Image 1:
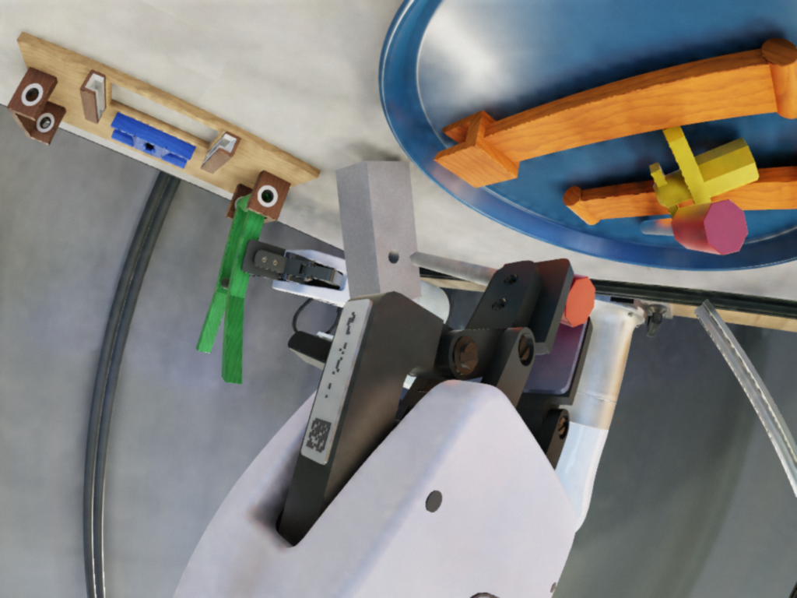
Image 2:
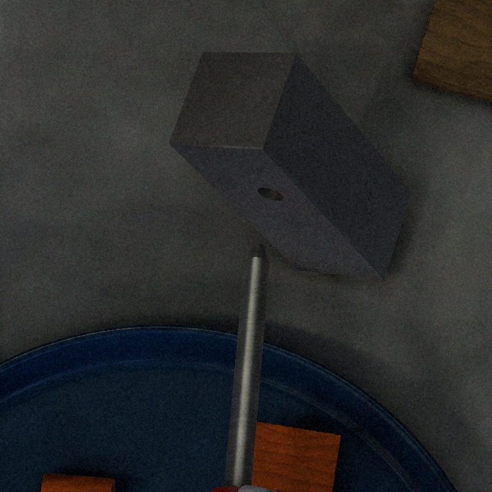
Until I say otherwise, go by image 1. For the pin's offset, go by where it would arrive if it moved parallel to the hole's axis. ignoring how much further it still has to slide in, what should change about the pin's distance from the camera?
make it farther
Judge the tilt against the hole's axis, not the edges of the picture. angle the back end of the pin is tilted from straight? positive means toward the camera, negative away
+16°
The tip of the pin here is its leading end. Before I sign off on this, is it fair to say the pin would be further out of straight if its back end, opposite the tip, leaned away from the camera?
No
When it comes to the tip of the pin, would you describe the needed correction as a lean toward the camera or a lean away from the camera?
Toward
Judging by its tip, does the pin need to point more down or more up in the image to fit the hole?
down
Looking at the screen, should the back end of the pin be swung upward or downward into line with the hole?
upward
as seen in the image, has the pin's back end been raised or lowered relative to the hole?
it's been lowered.
